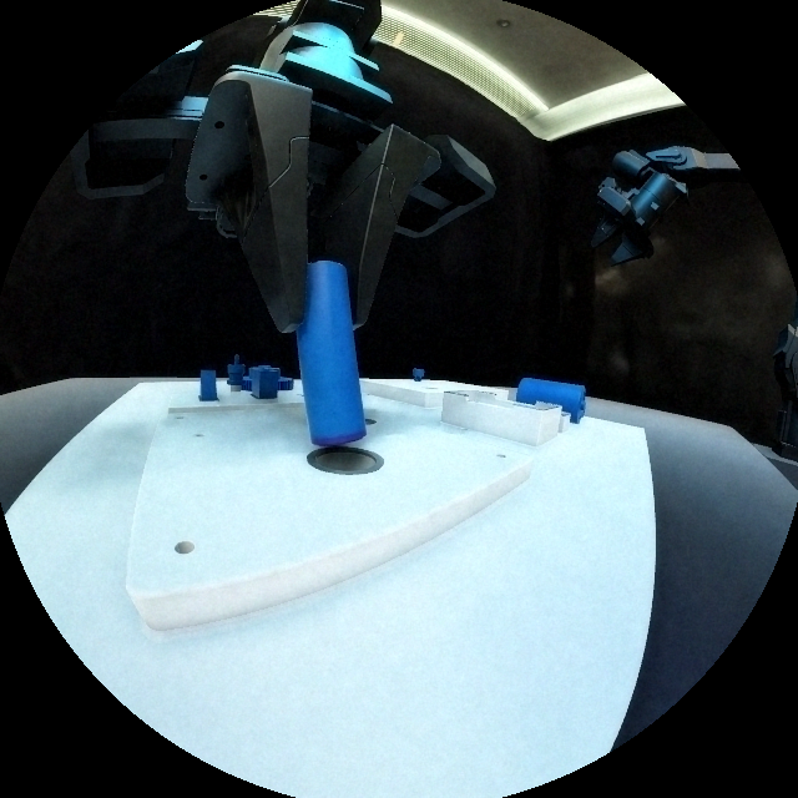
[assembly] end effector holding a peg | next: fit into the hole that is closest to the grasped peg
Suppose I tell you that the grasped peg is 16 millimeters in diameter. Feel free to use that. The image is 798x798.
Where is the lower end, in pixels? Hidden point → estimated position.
[339, 439]

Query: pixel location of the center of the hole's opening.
[345, 459]

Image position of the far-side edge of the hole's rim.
[345, 449]

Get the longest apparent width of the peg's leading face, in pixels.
57 px

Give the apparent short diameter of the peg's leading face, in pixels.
9 px

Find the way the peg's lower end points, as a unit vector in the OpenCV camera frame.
[0.13, 0.99, 0.05]

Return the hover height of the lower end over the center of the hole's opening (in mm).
5 mm

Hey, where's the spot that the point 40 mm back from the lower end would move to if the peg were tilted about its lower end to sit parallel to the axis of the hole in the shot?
[349, 295]

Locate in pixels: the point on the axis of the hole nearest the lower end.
[346, 441]

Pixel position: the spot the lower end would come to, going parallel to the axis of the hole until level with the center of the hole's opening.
[338, 456]

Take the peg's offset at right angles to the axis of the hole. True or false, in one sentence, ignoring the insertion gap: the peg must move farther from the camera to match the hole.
False, it must not move farther from the camera.

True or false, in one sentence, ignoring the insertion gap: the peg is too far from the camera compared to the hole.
True, it is too far from the camera.

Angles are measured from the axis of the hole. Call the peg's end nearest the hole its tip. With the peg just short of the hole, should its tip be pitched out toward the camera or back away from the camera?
Back away from the camera

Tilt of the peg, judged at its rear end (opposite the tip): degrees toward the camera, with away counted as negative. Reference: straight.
-7.0°

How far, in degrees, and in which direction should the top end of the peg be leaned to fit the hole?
11.3° to the right
